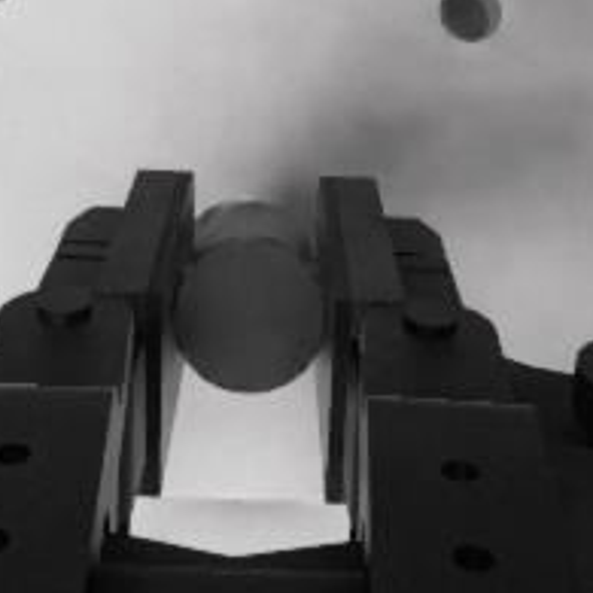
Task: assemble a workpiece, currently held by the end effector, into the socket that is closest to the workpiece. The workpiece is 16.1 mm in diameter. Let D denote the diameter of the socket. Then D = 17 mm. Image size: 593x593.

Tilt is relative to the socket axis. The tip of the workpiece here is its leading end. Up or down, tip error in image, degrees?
Up 5°
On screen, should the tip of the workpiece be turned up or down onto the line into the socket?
down
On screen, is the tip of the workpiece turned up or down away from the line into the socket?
up
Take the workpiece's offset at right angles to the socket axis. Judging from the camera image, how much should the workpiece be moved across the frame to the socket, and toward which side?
2.0 mm toward the left
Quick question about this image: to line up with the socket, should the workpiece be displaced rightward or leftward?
It should be displaced leftward.
